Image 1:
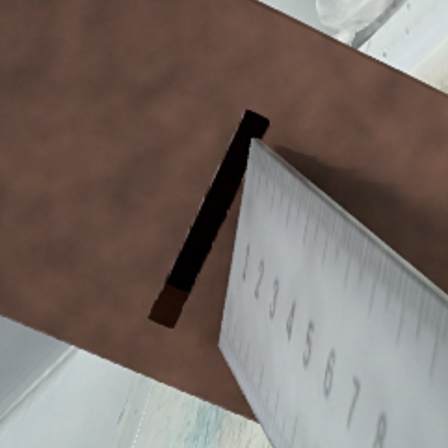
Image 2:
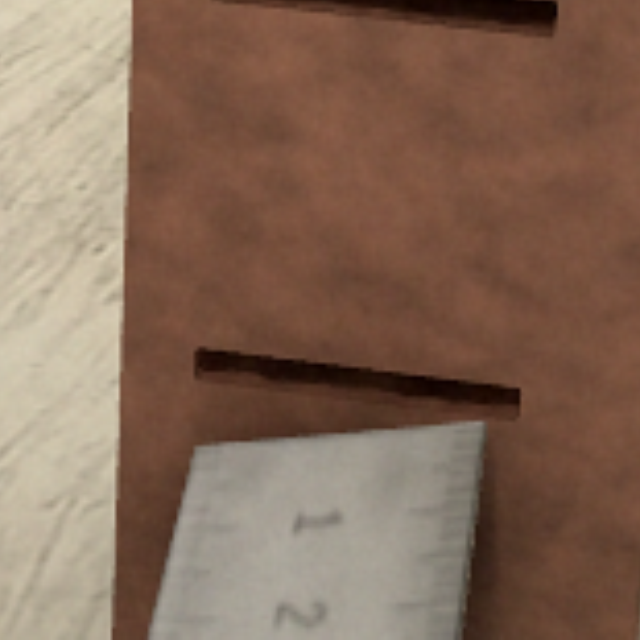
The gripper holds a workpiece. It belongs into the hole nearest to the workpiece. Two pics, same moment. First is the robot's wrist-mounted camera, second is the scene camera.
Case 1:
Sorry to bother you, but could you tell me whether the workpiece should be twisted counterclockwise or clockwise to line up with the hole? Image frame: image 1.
Clockwise
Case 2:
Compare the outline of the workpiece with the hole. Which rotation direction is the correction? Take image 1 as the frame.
Clockwise
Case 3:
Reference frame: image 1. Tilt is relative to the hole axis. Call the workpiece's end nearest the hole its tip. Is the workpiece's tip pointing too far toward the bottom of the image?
No
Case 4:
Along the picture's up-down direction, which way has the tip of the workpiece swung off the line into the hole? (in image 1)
Upward
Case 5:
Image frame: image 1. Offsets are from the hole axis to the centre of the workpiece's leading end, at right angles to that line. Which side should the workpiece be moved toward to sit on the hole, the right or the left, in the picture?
left
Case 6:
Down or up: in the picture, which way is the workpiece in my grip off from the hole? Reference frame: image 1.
down
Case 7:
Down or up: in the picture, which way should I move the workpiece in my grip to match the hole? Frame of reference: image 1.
up
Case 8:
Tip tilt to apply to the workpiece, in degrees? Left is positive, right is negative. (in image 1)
-9°
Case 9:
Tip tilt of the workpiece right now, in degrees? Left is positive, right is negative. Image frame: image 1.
+9°
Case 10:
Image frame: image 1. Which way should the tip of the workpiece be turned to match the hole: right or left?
Right
